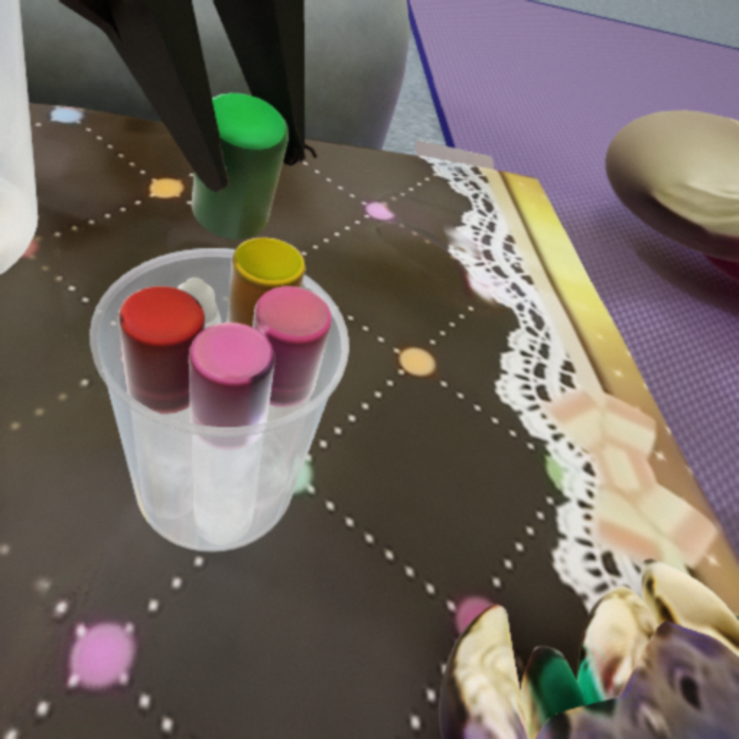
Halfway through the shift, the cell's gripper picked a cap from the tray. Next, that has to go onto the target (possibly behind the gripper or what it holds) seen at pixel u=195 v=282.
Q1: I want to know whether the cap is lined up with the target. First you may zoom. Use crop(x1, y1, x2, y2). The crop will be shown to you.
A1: crop(50, 30, 360, 340)
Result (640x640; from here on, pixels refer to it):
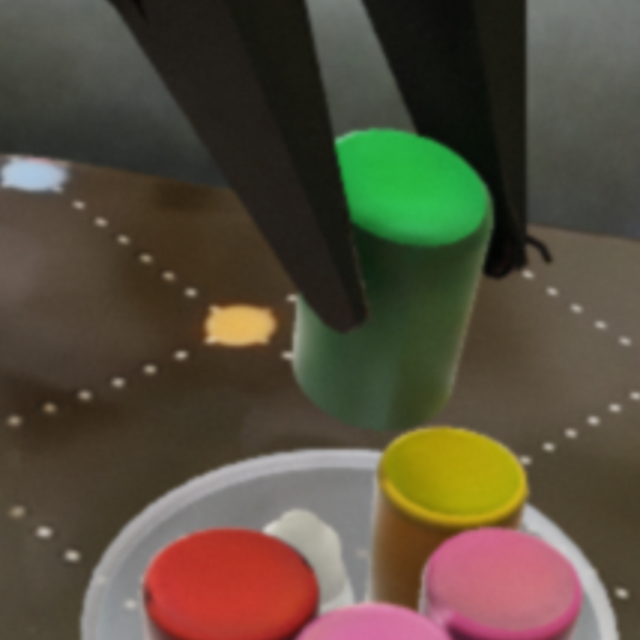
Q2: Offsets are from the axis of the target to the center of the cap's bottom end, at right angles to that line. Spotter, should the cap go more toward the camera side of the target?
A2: Yes
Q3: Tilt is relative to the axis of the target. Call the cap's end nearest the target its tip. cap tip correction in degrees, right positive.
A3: 4.1
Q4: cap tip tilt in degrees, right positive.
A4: -4.1
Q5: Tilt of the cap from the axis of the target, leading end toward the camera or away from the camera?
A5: away
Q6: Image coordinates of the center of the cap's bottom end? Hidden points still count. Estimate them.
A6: (374, 369)
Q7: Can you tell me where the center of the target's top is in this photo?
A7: (299, 519)
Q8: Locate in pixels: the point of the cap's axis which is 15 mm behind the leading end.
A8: (393, 259)
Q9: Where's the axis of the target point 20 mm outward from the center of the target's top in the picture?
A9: (300, 368)
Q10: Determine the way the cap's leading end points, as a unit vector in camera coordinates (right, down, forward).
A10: [-0.31, 0.48, 0.82]
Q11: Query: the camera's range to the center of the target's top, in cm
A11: 14.5 cm
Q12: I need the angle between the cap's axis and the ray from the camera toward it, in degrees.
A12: 43.6
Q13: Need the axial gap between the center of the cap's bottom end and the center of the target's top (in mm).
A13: 16.9
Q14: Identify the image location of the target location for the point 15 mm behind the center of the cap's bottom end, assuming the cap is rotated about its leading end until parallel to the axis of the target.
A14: (381, 239)
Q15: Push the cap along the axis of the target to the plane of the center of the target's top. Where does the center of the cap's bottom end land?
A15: (366, 492)
